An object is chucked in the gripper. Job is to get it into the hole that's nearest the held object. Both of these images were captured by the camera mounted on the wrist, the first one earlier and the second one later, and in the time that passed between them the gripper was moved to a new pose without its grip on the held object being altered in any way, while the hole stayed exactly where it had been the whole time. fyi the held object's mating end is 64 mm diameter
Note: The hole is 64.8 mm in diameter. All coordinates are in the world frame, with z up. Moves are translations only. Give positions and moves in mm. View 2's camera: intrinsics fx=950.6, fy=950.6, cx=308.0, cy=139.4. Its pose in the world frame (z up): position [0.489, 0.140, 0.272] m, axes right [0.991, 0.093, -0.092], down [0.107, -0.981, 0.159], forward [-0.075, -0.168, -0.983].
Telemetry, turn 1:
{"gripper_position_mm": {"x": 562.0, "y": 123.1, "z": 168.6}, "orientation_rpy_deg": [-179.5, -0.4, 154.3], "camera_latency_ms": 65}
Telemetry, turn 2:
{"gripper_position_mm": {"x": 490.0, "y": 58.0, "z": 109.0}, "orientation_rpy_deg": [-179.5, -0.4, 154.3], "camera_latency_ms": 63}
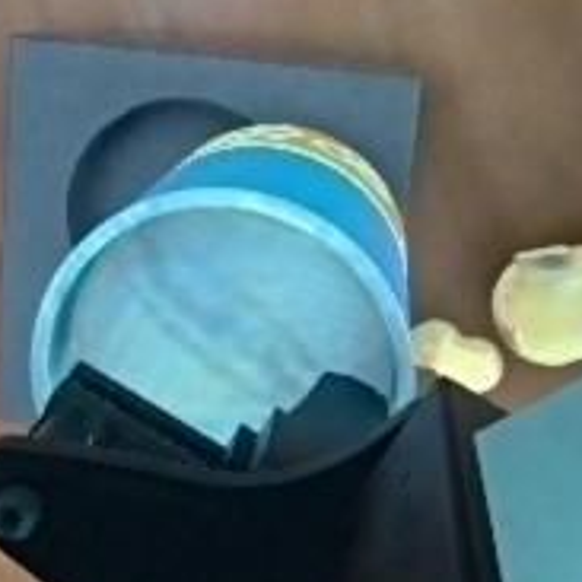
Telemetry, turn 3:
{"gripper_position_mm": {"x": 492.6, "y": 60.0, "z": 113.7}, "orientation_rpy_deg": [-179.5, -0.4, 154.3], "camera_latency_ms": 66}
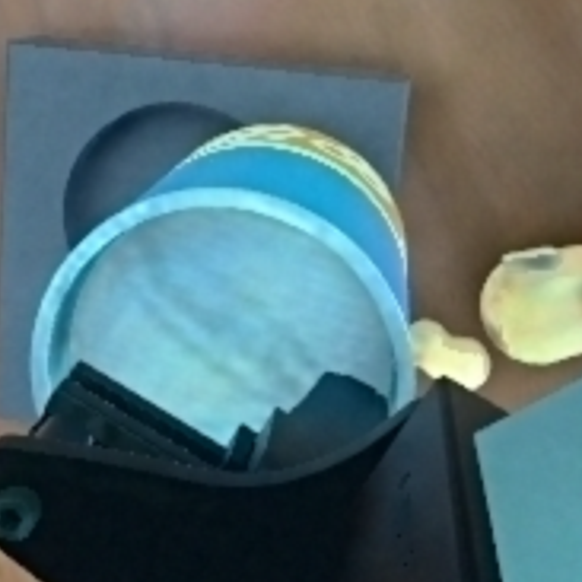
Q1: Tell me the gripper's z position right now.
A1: 113.7 mm

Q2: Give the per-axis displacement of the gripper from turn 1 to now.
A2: {"x": -69.4, "y": -63.1, "z": -54.9}
